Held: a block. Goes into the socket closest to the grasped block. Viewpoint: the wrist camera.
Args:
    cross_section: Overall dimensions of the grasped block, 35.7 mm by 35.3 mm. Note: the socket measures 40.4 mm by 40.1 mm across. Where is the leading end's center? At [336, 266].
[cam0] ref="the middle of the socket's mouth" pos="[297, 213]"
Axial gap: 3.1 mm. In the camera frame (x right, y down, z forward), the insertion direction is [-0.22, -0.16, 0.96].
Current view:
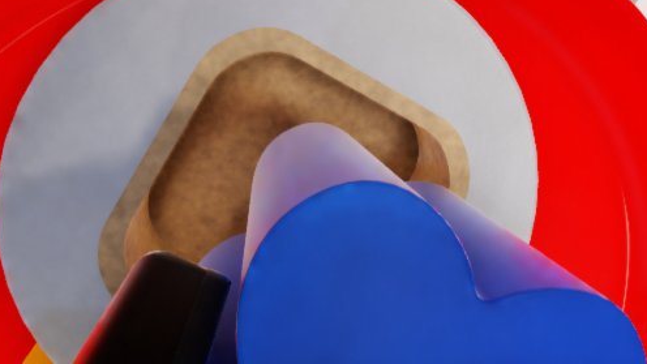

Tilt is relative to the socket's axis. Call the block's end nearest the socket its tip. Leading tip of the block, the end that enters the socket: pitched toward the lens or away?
Away
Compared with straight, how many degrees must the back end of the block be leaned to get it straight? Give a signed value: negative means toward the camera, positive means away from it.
+7°
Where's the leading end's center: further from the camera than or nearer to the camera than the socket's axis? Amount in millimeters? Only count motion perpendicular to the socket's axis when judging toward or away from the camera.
further, 8 mm
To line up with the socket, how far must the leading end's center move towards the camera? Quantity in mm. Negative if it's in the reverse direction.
+8
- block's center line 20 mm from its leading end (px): [359, 333]
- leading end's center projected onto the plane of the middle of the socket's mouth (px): [333, 256]
